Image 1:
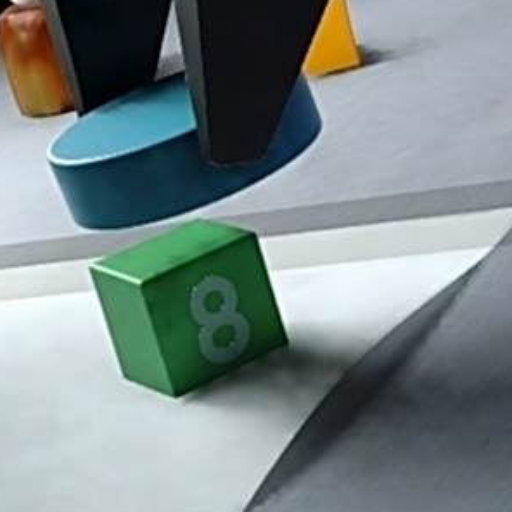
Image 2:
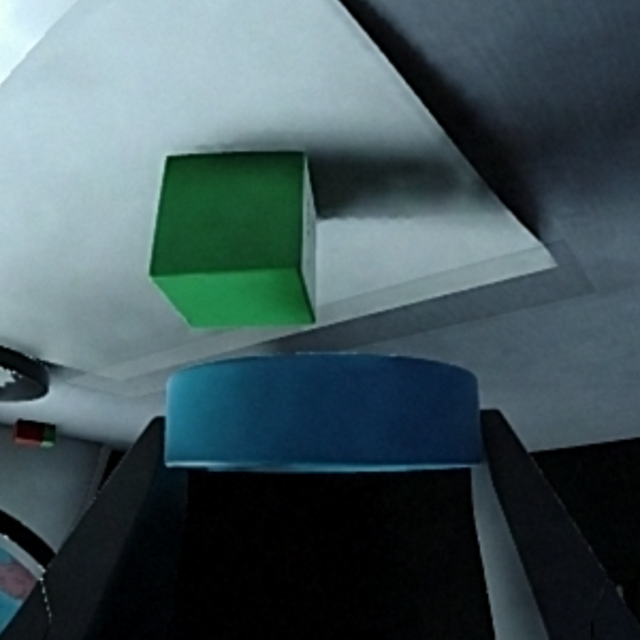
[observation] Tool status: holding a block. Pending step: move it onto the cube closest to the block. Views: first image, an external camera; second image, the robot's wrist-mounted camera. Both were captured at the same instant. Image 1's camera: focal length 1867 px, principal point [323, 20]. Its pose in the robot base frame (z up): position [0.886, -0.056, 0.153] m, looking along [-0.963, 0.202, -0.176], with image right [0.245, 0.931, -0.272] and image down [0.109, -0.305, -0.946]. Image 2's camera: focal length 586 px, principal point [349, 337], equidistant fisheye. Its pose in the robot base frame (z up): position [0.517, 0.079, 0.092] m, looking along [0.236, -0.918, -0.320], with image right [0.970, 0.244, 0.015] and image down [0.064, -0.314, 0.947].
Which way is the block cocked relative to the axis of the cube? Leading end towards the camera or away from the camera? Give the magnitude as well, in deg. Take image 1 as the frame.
away, 2°
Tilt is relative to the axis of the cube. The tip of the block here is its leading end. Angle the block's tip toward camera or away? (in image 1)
toward
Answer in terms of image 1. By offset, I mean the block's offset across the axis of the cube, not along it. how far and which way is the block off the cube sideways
9.7 mm right
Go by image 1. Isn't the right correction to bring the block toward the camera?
No
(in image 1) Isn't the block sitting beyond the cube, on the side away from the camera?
No
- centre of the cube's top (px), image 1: [170, 247]
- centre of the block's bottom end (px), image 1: [198, 170]
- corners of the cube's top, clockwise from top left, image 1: [84, 264], [198, 215], [259, 230], [139, 283]
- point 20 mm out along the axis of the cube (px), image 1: [141, 154]
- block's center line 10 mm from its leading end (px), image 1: [180, 123]
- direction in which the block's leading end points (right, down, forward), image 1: [0.34, 0.92, 0.21]
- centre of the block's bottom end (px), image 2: [322, 384]
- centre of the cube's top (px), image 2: [238, 303]
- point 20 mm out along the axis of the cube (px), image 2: [233, 409]
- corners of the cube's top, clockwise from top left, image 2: [144, 277], [302, 269], [317, 326], [189, 330]
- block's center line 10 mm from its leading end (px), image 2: [323, 443]
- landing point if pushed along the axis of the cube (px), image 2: [322, 292]
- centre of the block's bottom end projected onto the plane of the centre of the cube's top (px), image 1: [223, 250]
